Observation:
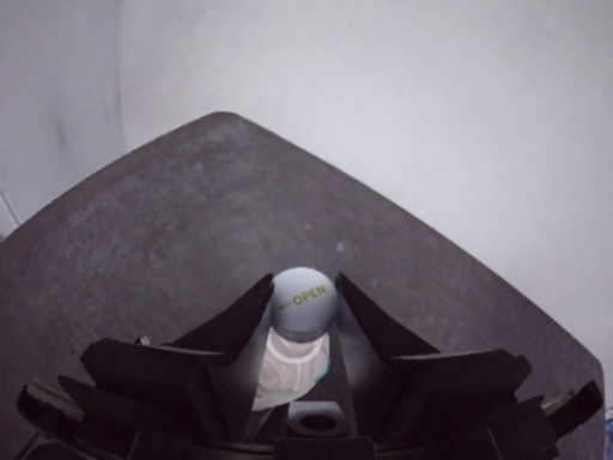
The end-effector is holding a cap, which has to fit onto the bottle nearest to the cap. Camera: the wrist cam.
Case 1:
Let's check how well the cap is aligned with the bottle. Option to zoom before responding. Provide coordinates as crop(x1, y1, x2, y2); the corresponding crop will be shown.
crop(230, 250, 360, 380)
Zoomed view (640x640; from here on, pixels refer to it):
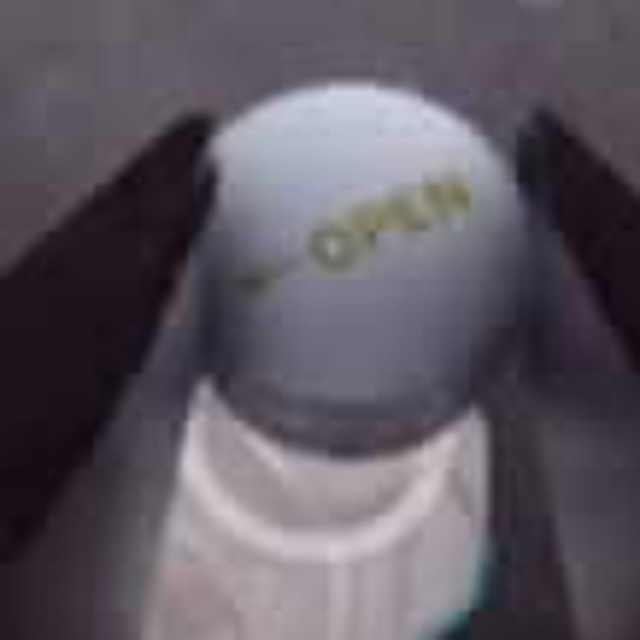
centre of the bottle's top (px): (348,375)
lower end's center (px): (348,305)
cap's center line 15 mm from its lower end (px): (353,233)
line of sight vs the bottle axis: 25 deg
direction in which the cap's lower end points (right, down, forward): [-0.05, 0.64, 0.77]
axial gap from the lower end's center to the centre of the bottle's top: 11 mm
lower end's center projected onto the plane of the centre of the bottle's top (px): (318,348)
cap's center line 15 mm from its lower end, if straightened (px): (395,235)
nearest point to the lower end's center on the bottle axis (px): (381,334)
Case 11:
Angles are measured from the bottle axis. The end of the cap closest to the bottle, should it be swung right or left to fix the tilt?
It should be swung left.
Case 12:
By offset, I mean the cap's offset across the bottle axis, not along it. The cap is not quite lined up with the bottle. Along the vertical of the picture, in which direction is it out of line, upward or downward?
Upward
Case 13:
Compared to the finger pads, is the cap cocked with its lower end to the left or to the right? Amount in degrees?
left, 1 deg
